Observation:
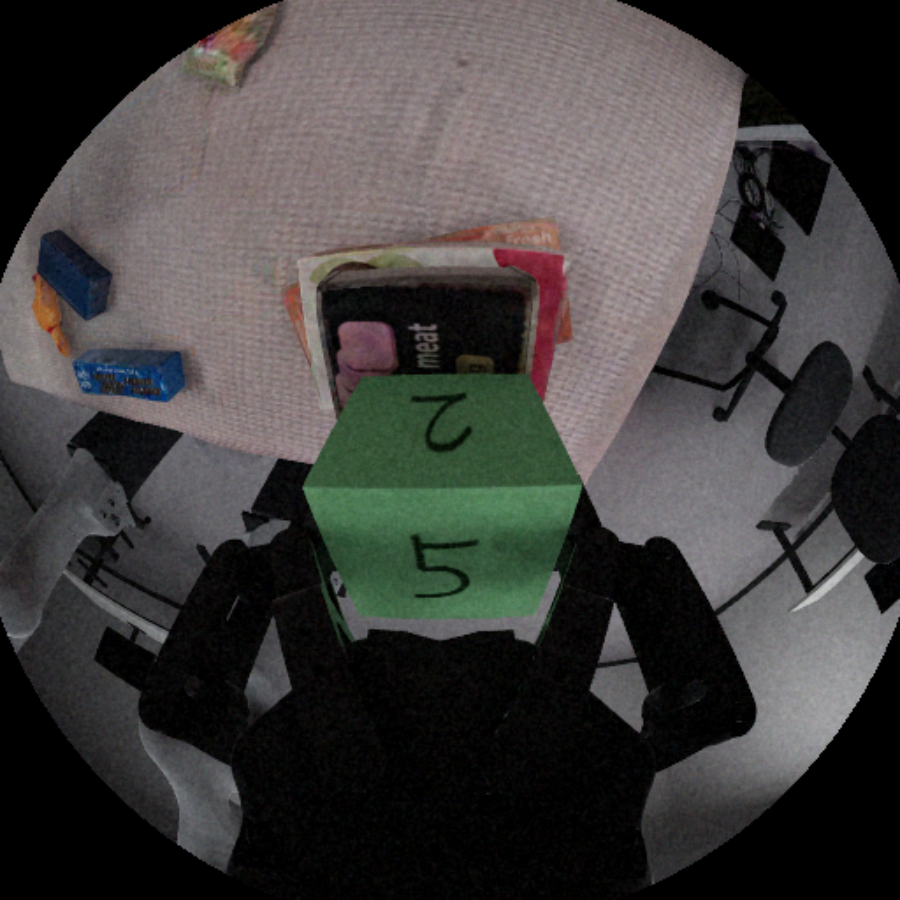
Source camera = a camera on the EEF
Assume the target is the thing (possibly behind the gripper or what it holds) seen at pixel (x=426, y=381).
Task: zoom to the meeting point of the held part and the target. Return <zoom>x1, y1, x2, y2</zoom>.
<zoom>230, 170, 640, 580</zoom>
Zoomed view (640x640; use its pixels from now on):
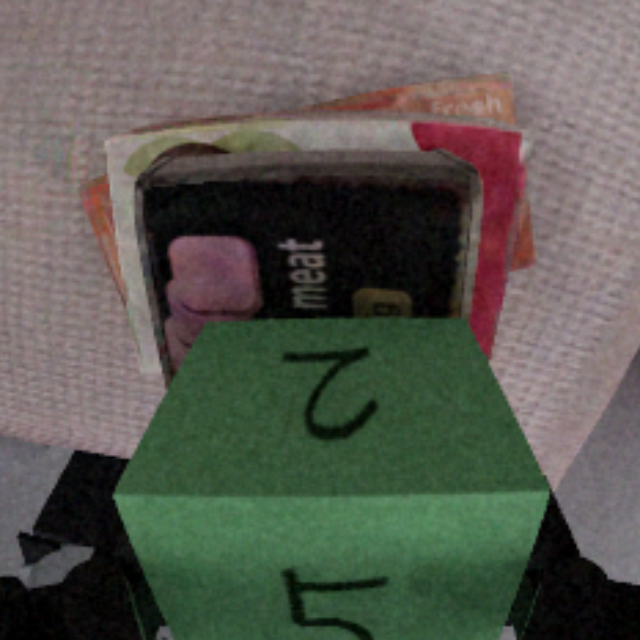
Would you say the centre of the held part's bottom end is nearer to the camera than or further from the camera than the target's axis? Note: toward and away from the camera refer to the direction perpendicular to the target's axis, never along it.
Further
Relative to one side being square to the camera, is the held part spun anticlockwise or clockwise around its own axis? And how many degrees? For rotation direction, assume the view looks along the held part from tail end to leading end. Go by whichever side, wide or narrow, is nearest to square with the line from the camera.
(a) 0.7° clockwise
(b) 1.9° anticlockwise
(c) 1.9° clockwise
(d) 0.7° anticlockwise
b
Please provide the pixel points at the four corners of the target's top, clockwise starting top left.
(129, 203), (483, 195), (452, 441), (178, 440)
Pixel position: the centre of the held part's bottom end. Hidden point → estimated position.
(337, 426)
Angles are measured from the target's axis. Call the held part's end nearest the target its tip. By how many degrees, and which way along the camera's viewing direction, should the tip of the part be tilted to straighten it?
3.5° toward the camera
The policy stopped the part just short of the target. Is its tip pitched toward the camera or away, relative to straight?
Its tip is pitched away from the camera.
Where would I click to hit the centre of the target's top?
(306, 330)
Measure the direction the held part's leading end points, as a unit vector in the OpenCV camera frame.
[0.00, -0.58, 0.82]
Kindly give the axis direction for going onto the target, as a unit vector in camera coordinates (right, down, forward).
[0.01, -0.63, 0.78]
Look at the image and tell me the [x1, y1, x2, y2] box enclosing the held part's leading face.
[205, 317, 465, 512]
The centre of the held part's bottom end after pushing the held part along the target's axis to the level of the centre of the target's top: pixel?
(337, 413)
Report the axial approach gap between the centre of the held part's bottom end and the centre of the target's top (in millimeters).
6.3 mm
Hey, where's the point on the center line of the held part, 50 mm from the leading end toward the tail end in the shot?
(335, 555)
